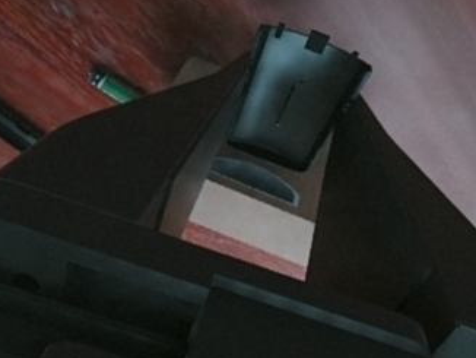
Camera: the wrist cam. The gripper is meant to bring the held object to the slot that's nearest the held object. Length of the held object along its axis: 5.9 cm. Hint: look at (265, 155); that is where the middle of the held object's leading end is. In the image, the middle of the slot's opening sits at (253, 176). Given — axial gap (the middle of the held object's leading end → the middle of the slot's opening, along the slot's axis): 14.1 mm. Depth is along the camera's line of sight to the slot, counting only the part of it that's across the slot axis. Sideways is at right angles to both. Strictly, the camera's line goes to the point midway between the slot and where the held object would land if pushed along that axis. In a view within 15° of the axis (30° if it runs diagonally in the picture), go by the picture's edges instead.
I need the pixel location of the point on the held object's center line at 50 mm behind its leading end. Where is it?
(309, 60)

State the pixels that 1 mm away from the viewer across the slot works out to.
2.0

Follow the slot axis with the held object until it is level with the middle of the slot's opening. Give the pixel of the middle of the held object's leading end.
(255, 172)

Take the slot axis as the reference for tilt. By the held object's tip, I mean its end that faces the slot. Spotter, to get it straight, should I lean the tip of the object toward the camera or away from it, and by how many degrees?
Away from the camera, 2°

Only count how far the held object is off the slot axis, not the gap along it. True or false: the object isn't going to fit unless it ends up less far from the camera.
True

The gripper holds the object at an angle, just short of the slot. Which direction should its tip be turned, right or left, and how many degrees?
Left, 3 degrees

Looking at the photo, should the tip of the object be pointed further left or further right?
It should be pointed further left.

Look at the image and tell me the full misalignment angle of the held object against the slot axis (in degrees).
4 degrees
